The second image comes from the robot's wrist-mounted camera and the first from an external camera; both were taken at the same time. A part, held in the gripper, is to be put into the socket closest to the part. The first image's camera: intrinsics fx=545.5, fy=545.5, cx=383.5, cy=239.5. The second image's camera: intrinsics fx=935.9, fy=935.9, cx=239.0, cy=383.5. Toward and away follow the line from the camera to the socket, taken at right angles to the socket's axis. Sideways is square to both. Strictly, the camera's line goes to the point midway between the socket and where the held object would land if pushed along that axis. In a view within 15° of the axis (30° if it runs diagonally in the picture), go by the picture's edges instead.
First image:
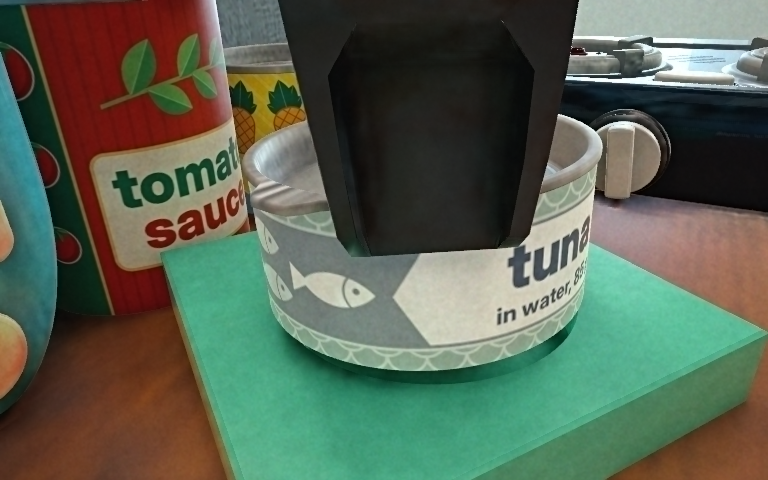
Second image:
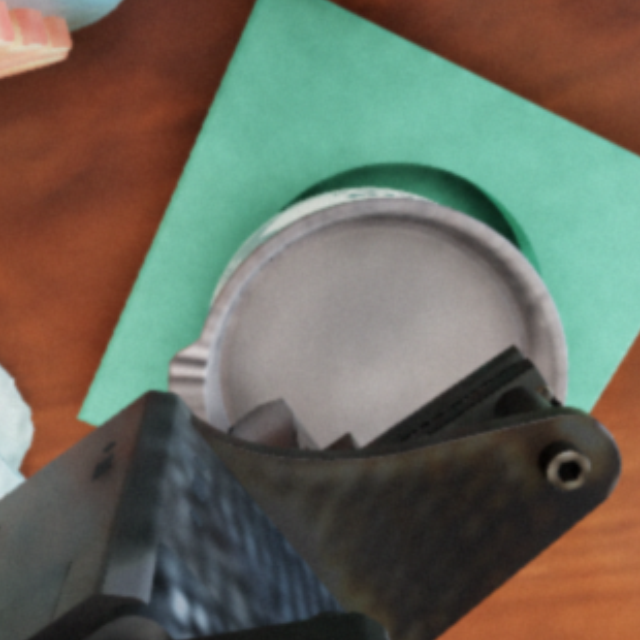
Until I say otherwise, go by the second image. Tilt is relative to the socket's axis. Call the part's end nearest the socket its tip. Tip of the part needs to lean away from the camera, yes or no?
No

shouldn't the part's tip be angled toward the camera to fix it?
yes
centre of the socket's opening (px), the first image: (426, 286)
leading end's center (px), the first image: (422, 274)
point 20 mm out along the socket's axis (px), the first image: (427, 207)
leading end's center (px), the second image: (361, 347)
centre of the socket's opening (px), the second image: (388, 322)
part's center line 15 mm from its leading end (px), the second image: (370, 365)
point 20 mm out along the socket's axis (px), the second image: (403, 349)
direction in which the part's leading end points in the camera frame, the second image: [0.01, -0.28, 0.96]
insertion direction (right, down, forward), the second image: [0.00, -0.32, 0.95]
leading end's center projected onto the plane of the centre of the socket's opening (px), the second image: (357, 337)
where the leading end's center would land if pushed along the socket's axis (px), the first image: (422, 303)

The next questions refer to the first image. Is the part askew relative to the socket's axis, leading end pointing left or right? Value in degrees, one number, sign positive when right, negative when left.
2

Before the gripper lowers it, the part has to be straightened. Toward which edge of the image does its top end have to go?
Right
